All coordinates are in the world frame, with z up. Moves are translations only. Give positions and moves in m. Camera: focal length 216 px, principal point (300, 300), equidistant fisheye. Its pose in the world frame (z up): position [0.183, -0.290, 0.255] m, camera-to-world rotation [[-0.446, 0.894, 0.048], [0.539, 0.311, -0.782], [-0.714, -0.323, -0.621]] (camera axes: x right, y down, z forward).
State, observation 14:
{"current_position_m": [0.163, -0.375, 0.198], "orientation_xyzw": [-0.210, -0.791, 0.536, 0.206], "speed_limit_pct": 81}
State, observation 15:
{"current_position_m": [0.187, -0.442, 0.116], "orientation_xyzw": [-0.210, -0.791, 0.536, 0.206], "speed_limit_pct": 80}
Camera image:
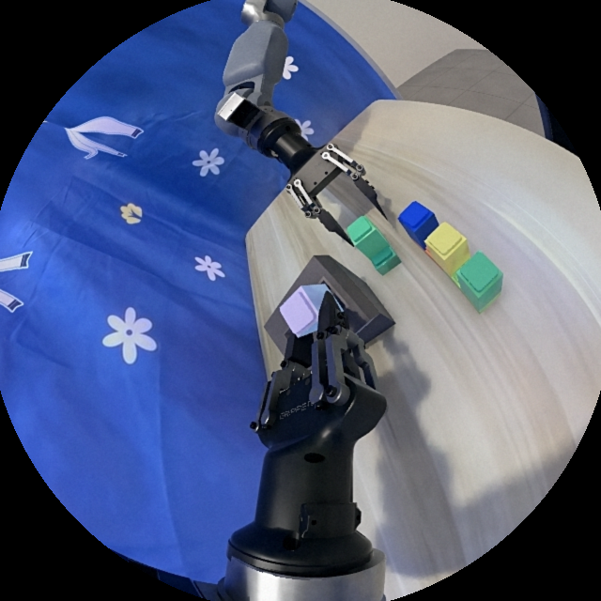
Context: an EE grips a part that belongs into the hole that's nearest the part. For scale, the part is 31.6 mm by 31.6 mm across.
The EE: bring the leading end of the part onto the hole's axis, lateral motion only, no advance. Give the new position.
[0.185, -0.443, 0.117]
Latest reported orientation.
[-0.210, -0.791, 0.536, 0.206]
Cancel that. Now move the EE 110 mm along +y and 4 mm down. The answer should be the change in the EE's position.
[0.000, 0.110, -0.004]
